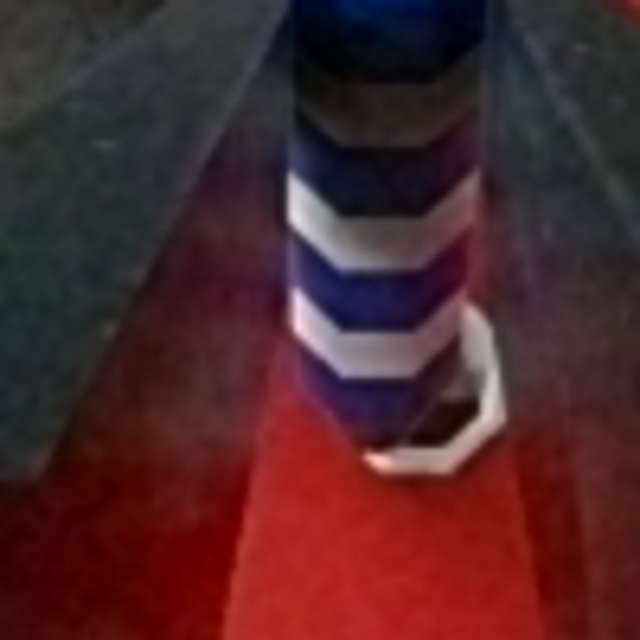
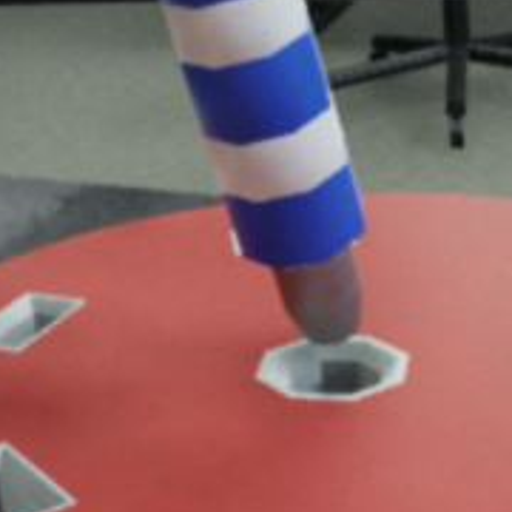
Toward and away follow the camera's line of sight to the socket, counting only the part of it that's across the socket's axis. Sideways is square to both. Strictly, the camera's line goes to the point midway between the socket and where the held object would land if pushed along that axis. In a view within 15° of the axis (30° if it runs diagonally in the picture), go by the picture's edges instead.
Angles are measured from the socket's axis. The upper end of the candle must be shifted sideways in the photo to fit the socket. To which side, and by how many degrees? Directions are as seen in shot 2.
Right, 11°
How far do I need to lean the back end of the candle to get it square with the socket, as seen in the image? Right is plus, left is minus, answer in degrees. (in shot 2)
11°
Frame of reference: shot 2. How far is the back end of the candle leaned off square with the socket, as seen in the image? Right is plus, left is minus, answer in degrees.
-11°
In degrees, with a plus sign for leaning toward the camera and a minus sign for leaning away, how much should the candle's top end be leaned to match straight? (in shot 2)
-10°
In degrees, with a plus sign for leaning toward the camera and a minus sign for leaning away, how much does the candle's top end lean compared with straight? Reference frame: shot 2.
+10°
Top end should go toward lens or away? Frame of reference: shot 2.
away
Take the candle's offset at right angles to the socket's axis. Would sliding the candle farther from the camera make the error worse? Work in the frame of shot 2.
Yes
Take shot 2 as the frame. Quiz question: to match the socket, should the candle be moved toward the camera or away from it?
Toward it
